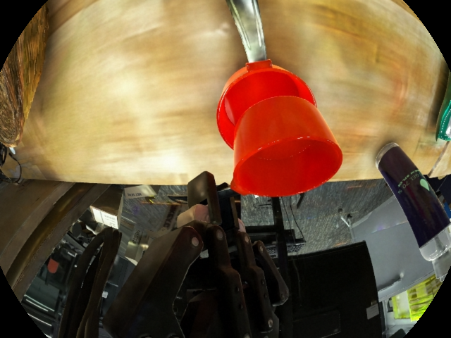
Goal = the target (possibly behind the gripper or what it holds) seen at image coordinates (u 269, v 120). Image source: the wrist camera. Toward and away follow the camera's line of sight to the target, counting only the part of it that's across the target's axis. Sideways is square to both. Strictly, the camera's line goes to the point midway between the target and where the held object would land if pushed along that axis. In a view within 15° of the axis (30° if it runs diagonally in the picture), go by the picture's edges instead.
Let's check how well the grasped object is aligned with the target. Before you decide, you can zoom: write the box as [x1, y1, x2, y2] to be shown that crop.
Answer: [170, 20, 340, 190]
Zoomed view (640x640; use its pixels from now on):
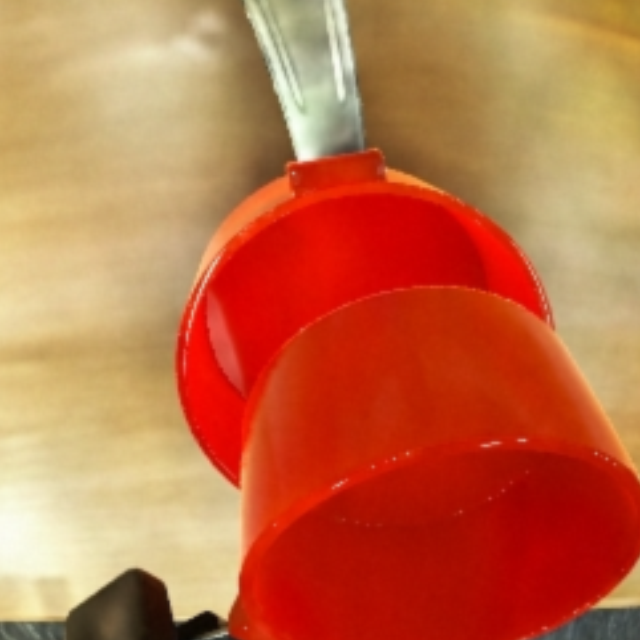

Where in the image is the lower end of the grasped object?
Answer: (413, 422)

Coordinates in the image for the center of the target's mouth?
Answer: (373, 377)

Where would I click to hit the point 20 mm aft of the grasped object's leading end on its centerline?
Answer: (437, 515)

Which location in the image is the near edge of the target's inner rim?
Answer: (296, 208)

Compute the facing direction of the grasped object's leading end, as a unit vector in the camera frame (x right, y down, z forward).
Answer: [0.00, -0.85, 0.53]

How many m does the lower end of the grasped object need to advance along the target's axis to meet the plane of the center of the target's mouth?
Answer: 0.011 m

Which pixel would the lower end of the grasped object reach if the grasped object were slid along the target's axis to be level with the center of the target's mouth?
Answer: (400, 393)

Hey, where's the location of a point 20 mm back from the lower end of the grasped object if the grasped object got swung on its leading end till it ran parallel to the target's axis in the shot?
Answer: (440, 491)

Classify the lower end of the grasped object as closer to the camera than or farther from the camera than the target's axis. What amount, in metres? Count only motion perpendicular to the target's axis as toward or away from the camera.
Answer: 0.005 m farther

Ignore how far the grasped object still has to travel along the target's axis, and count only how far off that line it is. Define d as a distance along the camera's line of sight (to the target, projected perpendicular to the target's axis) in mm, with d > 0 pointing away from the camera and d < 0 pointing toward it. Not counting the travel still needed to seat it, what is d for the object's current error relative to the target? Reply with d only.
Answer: 5

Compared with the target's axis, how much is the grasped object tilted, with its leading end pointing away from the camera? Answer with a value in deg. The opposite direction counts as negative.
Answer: -14.7

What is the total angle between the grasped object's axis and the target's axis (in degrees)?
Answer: 15.5
